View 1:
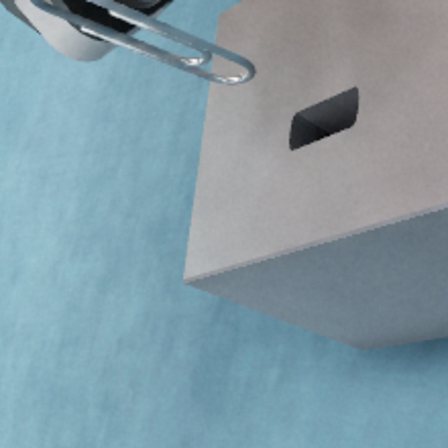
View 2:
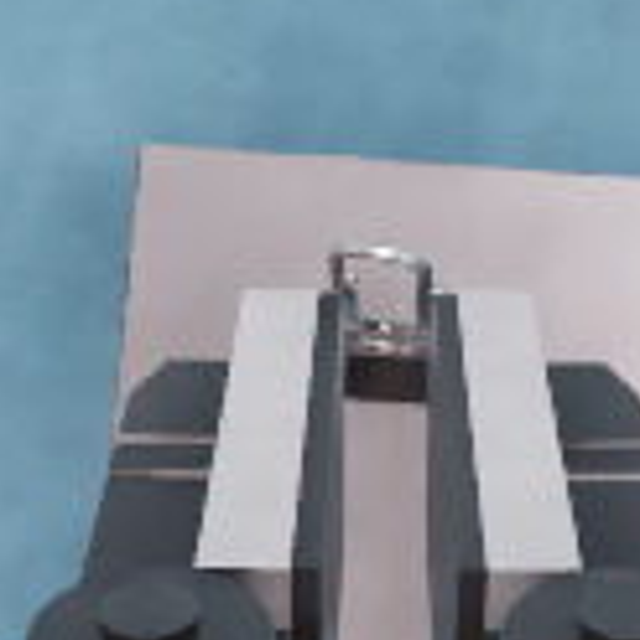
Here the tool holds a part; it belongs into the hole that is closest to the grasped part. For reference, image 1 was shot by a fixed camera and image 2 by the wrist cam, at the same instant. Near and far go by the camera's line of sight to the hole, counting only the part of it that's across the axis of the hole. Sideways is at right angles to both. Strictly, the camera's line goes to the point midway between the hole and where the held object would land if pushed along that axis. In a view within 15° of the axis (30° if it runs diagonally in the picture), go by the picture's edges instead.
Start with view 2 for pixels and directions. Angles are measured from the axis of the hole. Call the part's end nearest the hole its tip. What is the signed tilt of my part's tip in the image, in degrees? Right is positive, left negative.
-5°

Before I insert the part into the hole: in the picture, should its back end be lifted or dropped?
Dropped

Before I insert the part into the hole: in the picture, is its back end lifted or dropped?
Lifted

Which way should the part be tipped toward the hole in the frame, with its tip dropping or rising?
rising

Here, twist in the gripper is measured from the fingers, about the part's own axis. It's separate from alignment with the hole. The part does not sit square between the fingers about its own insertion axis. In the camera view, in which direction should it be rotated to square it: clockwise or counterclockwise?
Counterclockwise

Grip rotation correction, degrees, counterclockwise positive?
+10°

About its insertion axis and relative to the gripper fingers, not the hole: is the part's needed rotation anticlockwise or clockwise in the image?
anticlockwise

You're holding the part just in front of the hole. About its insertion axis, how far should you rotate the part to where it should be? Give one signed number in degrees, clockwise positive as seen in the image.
-6°

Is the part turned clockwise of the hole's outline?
Yes.
